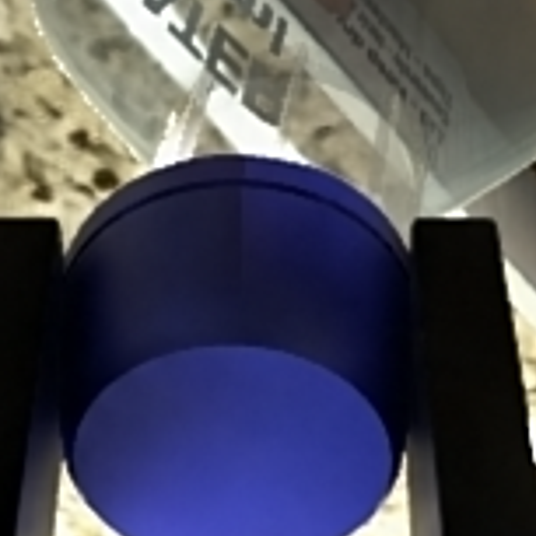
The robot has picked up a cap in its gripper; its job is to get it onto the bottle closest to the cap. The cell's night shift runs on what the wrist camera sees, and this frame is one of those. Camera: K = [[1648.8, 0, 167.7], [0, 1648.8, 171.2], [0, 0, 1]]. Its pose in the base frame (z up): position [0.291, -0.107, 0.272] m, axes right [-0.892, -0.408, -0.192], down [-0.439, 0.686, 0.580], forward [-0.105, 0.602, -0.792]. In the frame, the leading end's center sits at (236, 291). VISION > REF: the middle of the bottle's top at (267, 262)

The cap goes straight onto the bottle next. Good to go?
Not yet. Tilt the cap's back end 8° to the left and 2° further from the camera, pivoting on its leading end. Shift the cap 2.1 mm to the right. Then push it straight on.
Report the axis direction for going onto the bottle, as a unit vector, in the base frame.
[0.00, 0.00, -1.00]
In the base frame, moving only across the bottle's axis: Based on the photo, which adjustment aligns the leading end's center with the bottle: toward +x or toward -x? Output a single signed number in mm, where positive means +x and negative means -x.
-1.8
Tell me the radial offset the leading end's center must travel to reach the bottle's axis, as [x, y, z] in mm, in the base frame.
[-1.8, -1.2, 0.0]
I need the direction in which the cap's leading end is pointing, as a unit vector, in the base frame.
[0.12, 0.07, -0.99]
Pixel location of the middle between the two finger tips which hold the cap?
(233, 297)
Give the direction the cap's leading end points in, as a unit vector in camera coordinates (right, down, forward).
[0.06, -0.58, 0.81]
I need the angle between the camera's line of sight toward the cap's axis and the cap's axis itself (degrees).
39°
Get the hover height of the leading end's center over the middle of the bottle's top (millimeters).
4.3 mm
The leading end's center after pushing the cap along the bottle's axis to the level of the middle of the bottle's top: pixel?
(244, 262)
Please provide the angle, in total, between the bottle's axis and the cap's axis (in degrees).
8°
